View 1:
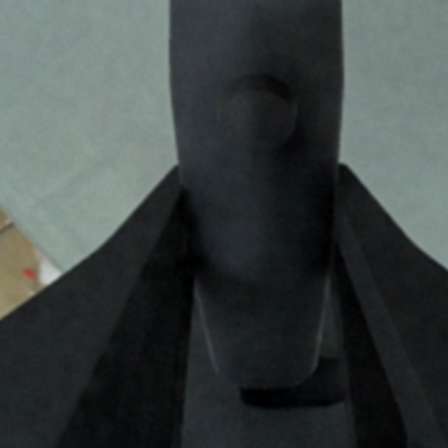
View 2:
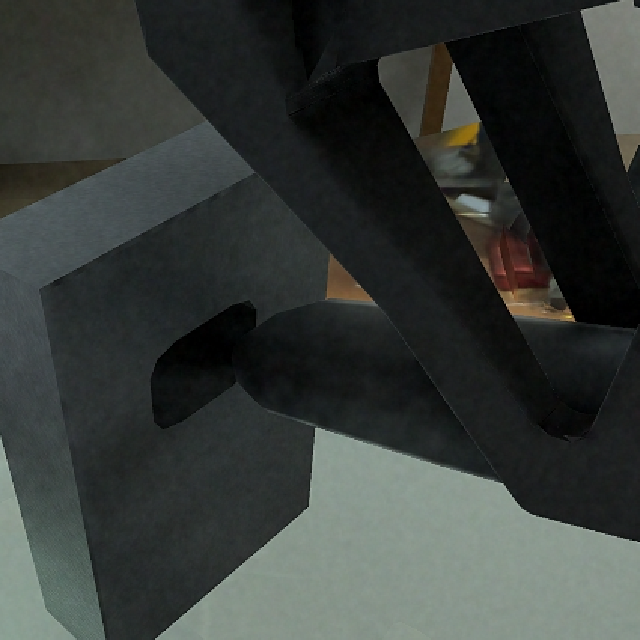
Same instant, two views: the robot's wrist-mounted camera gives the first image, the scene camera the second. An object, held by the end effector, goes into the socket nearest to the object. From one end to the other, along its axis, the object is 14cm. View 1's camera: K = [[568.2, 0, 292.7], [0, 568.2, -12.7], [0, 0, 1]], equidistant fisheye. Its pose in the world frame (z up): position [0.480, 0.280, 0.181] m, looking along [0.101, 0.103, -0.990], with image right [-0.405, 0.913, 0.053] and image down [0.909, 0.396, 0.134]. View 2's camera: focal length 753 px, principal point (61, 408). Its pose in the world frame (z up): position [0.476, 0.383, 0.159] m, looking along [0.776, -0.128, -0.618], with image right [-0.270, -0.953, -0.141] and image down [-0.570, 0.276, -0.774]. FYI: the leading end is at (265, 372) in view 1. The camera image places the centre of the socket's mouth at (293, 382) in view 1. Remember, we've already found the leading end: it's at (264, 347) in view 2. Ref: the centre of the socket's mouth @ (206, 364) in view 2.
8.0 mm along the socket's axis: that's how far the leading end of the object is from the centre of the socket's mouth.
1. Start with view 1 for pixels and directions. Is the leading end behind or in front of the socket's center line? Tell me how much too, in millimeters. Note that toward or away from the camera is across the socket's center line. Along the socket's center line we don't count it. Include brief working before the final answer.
View 1: leading end at (265, 372), socket at (293, 382)
View 2: leading end at (264, 347), socket at (206, 364)
Let g be the gap along the axis, d the offset away from view 1's camera, and s the offset to the right in view 1
s ≈ -7.3 mm
In view 1 it looks 2.4 mm out along the axis: 0.68 g + 0.74 d + 0.02 s = 2.4
In view 2 it looks -7.8 mm across the axis (down is positive): 0.73 d + 0.68 s = -7.8
Solving: g = 8.0 mm, d = -3.9 mm
So: 3.9 mm in front
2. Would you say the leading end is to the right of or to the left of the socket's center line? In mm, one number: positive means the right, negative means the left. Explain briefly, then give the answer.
Leading end at (265, 372), socket at (293, 382)
Gap along the axis ≈ 8.0 mm
Pushed straight in, it lands at (265, 391)
Its miss has a component of 27.9 px to the left
Scale that way ≈ 3.81 px/mm
Offset = 27.9 / 3.81 = 7.3 mm
So: -7.3
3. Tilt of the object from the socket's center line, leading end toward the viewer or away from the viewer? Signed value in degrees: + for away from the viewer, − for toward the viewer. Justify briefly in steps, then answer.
If it were straight, the object would be seen about 44° from end-on
It's seen about 30° from end-on
Its tail end leans 44 - 30 = 14° toward the viewer, so its leading end points away from the viewer
So: 14
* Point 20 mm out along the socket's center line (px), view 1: (294, 330)
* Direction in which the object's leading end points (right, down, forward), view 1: [-0.02, 0.93, 0.36]
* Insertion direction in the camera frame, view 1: [-0.01, 0.99, 0.13]
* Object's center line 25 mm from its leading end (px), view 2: (385, 371)
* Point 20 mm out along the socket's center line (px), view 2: (291, 406)
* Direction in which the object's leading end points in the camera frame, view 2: [-0.58, -0.22, 0.79]
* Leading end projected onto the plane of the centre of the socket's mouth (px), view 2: (231, 332)
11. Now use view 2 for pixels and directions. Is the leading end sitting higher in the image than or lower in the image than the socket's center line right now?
Higher
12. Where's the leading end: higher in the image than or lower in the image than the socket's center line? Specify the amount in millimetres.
7.7 mm higher
